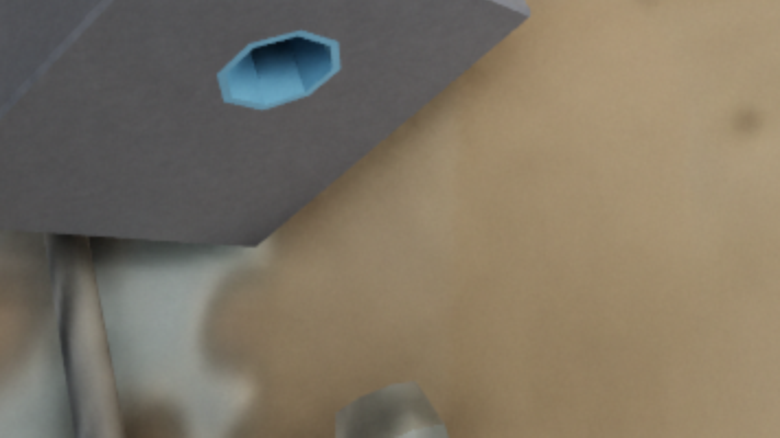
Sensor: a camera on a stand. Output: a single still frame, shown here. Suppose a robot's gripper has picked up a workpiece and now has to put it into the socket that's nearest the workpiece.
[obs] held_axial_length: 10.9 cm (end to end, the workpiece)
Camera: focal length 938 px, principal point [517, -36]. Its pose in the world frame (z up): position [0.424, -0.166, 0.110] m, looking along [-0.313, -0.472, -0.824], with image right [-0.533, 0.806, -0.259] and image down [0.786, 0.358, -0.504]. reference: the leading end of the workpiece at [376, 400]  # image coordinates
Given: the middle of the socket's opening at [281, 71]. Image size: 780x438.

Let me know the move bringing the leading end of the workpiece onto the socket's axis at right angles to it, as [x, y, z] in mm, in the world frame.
[-2.9, 1.9, 9.1]

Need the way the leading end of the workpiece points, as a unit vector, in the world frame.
[-0.56, -0.83, 0.04]

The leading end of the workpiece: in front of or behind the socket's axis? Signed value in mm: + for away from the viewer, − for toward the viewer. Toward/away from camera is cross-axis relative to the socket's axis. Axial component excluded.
9.8

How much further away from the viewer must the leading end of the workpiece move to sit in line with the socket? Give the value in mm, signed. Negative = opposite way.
-9.8

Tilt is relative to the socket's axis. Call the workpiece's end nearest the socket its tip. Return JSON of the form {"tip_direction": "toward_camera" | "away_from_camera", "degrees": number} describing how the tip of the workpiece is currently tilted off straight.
{"tip_direction": "toward_camera", "degrees": 3}

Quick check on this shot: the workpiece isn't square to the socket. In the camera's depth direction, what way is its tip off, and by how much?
Toward the camera, 3°

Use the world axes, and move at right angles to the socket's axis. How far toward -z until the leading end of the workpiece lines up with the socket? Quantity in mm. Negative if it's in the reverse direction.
-9.1

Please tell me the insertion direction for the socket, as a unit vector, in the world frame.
[-0.54, -0.84, 0.00]

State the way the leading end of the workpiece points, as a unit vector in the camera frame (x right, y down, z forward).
[-0.38, -0.76, 0.53]

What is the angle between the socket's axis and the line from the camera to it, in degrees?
56

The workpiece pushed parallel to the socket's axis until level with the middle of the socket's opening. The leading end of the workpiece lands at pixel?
[291, 120]

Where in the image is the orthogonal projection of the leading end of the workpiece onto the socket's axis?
[371, 367]
